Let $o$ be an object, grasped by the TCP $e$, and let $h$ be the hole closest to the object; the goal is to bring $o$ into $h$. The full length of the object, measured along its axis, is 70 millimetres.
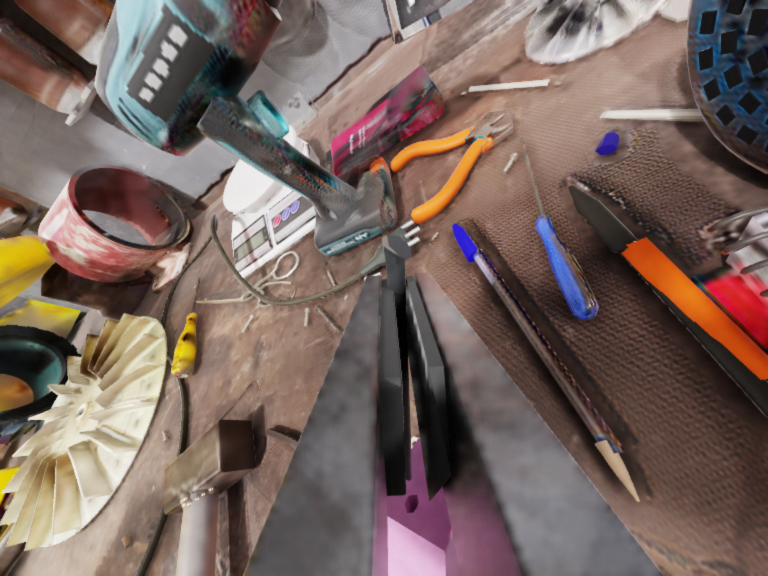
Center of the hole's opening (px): (411, 503)
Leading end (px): (410, 479)
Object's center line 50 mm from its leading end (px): (397, 316)
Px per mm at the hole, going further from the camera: 3.4
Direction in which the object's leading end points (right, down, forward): [0.08, 0.97, 0.23]
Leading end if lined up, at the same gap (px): (410, 474)
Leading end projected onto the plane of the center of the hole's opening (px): (411, 508)

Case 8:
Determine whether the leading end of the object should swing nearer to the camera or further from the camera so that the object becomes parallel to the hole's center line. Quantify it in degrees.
Nearer, 2°

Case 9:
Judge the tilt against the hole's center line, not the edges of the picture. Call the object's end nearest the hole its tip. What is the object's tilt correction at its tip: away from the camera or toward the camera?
The tip needs 2° toward the camera.

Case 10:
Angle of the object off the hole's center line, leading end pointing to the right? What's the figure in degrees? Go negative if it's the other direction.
+1

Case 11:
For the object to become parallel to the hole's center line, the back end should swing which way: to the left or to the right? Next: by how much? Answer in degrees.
Right, 1°

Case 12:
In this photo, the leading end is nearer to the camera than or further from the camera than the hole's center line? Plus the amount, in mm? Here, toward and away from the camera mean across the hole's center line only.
Nearer, 1.6 mm

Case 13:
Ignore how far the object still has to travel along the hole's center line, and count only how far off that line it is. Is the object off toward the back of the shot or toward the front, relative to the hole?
Toward the front
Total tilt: 2°
